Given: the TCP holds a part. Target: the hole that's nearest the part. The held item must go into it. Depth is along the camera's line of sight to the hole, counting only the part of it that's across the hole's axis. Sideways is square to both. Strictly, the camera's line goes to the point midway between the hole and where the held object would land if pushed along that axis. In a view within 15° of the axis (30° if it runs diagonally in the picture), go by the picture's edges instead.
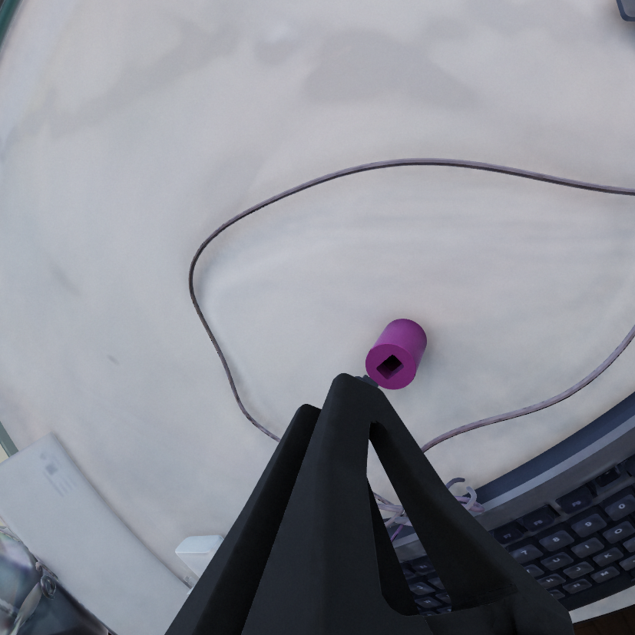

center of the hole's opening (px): (390,367)
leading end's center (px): (364,388)
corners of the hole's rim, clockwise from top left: (375,368), (392,354), (405,366), (387,380)
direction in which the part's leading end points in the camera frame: [0.33, -0.30, 0.89]
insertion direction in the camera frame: [0.33, -0.32, 0.89]
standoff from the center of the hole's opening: 33 mm
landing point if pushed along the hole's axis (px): (390,344)
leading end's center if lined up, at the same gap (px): (364,415)

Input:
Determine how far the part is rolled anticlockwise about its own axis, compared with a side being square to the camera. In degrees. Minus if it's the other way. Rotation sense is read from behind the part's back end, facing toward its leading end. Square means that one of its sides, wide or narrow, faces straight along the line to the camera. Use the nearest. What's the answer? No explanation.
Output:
-9

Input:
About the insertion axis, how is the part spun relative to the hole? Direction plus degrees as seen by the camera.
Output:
CCW 7°

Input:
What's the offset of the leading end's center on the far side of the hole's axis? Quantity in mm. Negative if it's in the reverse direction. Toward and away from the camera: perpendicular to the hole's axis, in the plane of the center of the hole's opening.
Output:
-9

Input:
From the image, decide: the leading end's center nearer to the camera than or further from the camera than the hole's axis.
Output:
nearer
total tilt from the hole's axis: 1°
